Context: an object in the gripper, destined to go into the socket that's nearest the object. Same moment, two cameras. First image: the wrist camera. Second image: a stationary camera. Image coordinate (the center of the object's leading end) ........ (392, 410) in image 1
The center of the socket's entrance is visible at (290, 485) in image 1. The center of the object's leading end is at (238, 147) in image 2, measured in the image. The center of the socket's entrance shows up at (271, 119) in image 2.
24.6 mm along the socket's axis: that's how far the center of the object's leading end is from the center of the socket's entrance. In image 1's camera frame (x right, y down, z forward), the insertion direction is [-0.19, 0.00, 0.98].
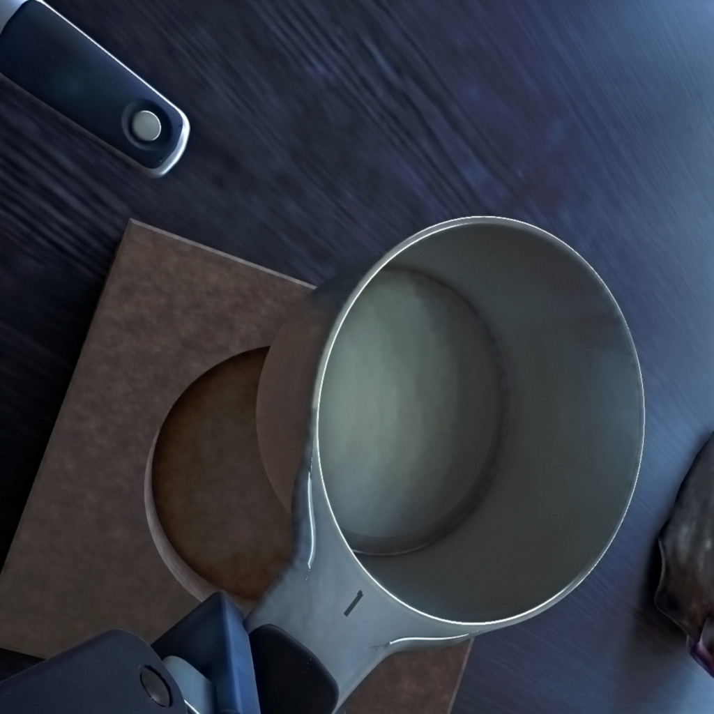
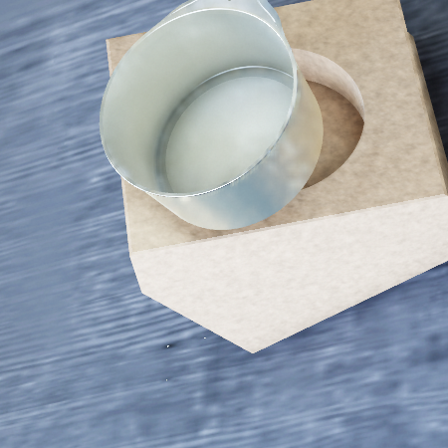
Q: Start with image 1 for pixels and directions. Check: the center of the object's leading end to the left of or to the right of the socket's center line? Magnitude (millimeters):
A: 25 mm right
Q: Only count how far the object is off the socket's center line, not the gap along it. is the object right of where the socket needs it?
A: yes
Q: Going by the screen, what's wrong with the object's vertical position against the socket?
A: It's high
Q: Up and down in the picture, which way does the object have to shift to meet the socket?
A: Down
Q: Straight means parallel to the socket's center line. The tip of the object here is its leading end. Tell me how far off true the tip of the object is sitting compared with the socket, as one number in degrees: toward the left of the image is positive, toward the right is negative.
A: 17°
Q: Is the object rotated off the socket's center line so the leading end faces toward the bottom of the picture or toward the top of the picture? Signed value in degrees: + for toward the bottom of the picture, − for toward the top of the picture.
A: 1
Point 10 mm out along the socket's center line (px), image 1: (294, 491)
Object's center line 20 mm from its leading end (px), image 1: (434, 414)
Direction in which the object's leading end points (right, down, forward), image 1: [-0.46, 0.01, 0.89]
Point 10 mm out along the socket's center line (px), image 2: (269, 105)
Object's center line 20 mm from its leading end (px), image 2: (220, 126)
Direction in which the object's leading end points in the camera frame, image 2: [0.36, 0.45, 0.81]
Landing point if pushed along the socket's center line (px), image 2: (245, 180)
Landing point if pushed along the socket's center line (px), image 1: (373, 404)
